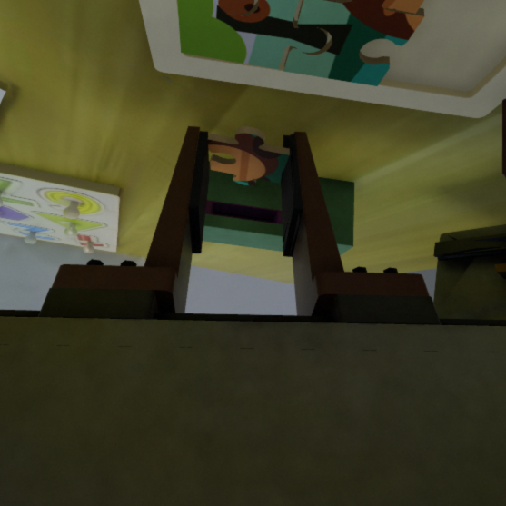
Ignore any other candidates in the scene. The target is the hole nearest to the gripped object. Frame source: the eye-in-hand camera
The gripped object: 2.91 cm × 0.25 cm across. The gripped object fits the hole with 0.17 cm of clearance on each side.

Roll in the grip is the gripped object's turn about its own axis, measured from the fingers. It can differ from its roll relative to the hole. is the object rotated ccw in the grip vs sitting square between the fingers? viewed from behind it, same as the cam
no
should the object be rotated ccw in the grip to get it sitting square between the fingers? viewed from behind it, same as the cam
yes
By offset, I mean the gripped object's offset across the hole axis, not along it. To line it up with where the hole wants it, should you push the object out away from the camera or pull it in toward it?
Pull in
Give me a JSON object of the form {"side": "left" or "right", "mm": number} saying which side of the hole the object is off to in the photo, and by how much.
{"side": "left", "mm": 2.8}
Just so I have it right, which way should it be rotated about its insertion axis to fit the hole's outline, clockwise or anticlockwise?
Anticlockwise
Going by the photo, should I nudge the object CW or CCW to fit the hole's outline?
Nudge it 4° CCW.
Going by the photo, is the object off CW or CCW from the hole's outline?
It's off 4° CW.
